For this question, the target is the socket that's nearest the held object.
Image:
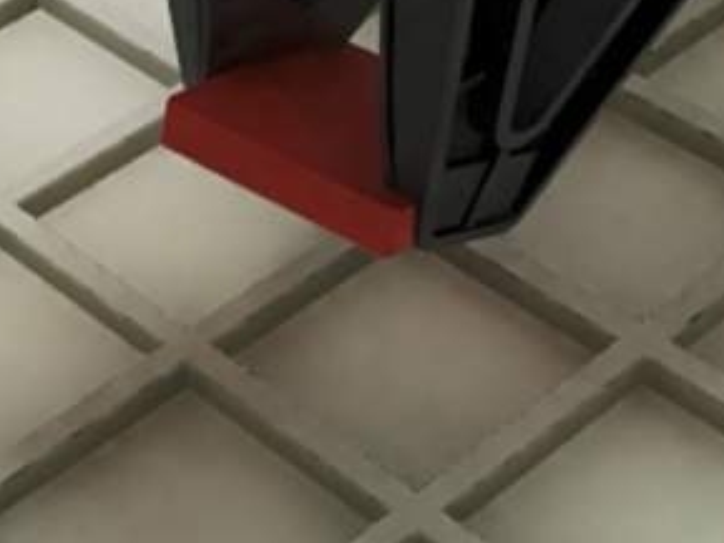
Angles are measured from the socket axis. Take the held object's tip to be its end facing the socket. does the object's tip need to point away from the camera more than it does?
yes

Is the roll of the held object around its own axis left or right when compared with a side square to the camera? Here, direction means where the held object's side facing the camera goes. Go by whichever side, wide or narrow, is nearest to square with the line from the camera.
Left

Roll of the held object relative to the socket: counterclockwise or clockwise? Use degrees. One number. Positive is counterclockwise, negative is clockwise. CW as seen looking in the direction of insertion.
10

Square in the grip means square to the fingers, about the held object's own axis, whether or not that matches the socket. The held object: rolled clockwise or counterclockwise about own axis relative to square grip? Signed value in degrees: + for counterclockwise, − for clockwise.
11

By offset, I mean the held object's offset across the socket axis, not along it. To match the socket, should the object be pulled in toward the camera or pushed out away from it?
Pulled in

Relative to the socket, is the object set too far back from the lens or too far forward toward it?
Too far back from the lens, 6.4 mm.

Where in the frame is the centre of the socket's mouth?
x=412, y=341

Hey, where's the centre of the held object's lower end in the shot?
x=349, y=162

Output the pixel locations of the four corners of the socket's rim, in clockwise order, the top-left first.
x=210, y=343, x=408, y=211, x=617, y=339, x=416, y=491

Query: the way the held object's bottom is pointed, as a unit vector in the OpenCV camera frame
[-0.15, 0.85, 0.50]

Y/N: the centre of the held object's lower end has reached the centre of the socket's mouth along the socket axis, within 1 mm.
No

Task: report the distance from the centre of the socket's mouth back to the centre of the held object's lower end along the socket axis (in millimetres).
16.3

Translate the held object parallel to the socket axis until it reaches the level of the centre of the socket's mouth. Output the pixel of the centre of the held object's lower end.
x=352, y=295

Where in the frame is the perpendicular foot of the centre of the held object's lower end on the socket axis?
x=411, y=206
